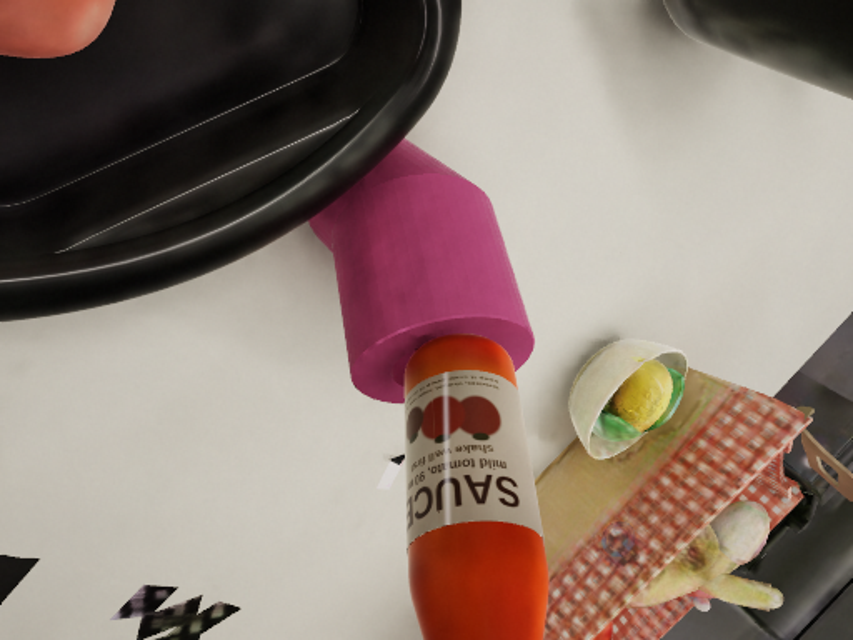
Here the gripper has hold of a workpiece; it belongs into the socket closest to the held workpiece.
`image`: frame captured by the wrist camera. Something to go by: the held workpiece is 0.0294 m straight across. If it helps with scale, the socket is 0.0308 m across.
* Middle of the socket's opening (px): (444, 365)
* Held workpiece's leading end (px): (457, 359)
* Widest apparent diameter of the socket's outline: 107 px
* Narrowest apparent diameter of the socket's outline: 46 px
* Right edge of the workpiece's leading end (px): (503, 353)
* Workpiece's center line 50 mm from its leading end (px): (474, 543)
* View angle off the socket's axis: 65.0°
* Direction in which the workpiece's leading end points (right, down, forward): [-0.04, -0.74, 0.67]
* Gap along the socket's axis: 3.8 mm
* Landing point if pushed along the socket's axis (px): (454, 346)
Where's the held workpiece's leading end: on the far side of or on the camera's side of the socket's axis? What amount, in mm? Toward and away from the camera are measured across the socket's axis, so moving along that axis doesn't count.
Camera's side, 10.2 mm
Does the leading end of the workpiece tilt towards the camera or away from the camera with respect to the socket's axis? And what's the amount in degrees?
Away, 13.0°
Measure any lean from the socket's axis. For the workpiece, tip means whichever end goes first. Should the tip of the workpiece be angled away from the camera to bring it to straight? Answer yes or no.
no
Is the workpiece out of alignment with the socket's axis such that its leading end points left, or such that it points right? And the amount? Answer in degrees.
Right, 6.7°
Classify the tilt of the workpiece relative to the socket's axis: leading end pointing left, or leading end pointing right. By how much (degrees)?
Right, 6.7°
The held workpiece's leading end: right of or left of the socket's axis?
Right
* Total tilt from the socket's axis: 14.6°
